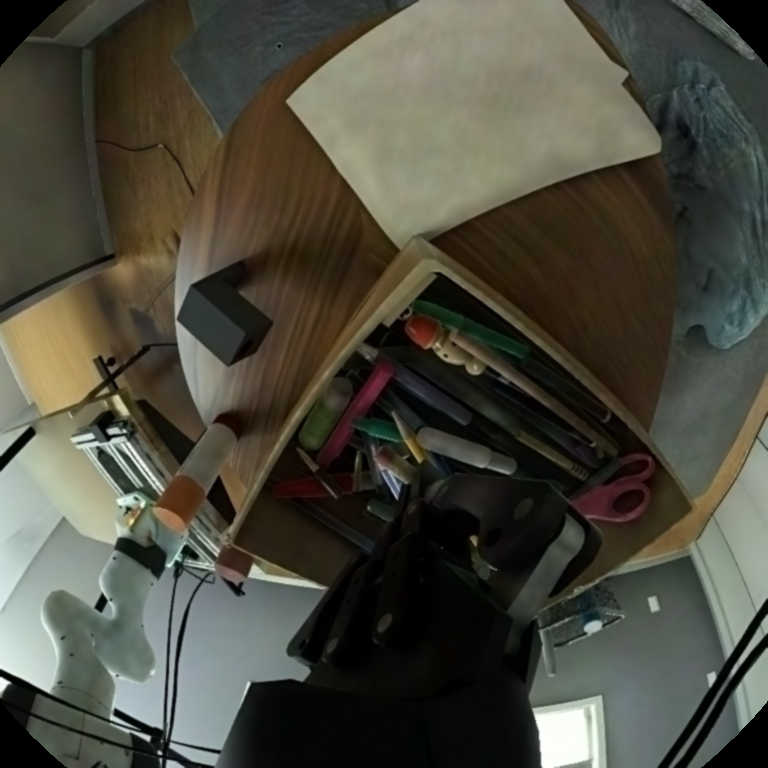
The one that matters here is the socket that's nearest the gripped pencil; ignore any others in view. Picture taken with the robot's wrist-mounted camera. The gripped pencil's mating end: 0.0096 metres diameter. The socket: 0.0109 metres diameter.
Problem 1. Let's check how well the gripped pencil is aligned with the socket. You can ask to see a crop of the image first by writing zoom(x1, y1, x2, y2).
zoom(150, 280, 390, 520)
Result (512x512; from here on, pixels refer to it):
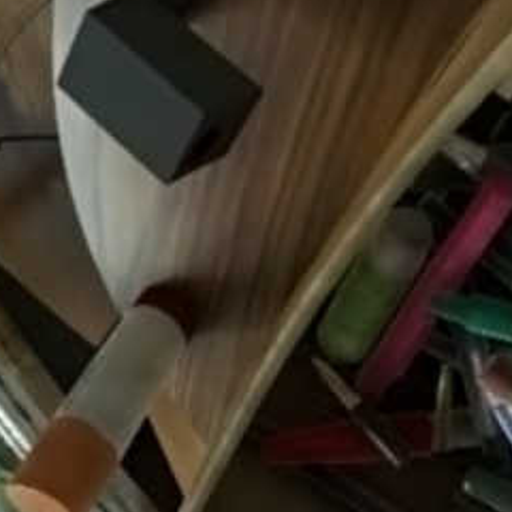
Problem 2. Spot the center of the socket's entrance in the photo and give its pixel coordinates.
(204, 145)
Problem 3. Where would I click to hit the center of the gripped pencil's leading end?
(486, 365)
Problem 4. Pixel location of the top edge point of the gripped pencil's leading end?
(498, 350)
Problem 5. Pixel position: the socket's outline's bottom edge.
(189, 163)
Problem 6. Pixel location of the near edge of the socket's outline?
(198, 140)
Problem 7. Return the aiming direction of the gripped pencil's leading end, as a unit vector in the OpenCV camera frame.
[-0.78, -0.62, -0.09]
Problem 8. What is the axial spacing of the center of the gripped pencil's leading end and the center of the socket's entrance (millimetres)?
84 mm
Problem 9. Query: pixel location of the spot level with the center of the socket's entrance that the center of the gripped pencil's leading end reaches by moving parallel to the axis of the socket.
(202, 135)
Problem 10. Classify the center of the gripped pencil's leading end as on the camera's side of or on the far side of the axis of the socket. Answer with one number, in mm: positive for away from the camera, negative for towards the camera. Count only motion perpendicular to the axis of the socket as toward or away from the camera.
-6
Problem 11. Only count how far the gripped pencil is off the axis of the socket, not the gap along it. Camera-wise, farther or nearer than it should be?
Nearer
